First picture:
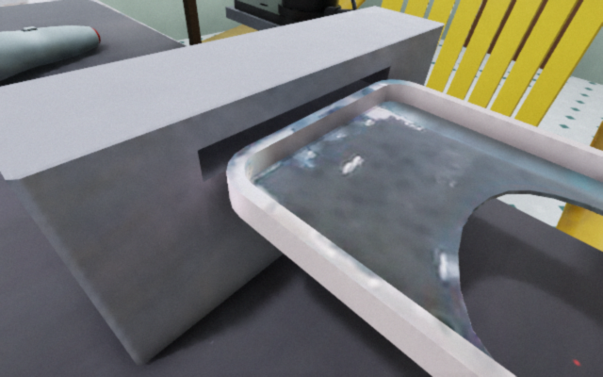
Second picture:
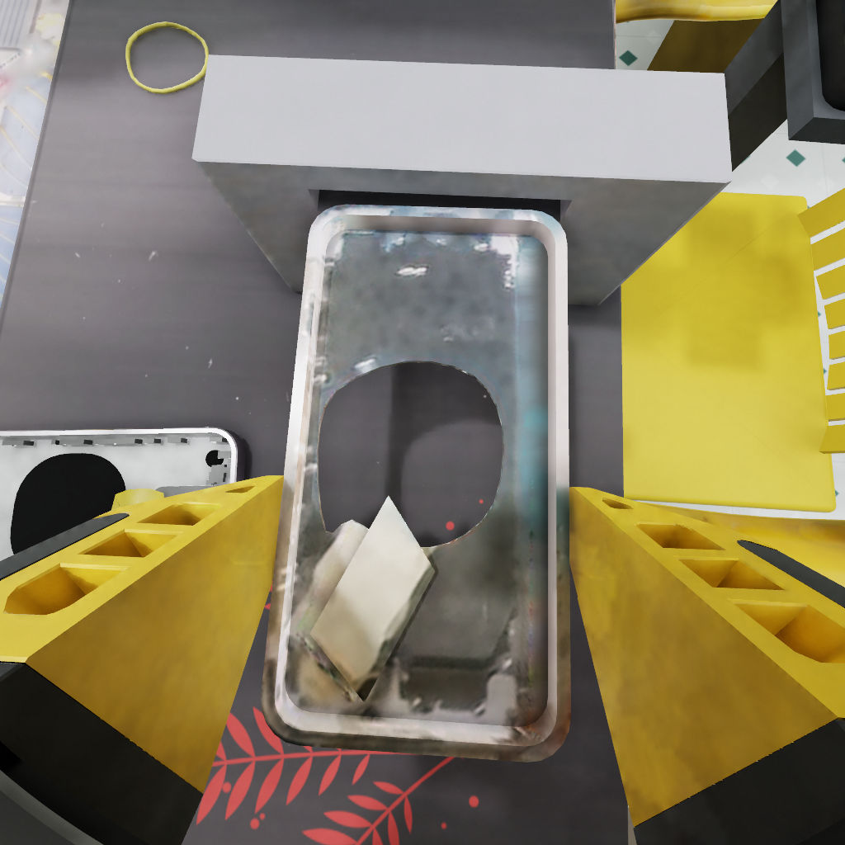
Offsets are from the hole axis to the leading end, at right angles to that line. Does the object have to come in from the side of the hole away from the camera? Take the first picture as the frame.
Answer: Yes
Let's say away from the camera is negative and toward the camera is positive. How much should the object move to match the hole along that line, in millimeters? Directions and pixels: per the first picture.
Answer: +1.3 mm
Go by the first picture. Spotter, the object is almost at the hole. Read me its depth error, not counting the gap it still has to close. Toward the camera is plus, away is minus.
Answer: -1.3 mm
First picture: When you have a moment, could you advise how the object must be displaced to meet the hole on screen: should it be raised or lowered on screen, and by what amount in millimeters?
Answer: Raised, 2.1 mm
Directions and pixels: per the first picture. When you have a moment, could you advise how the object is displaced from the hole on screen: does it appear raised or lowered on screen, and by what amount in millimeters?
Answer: Lowered, 2.1 mm
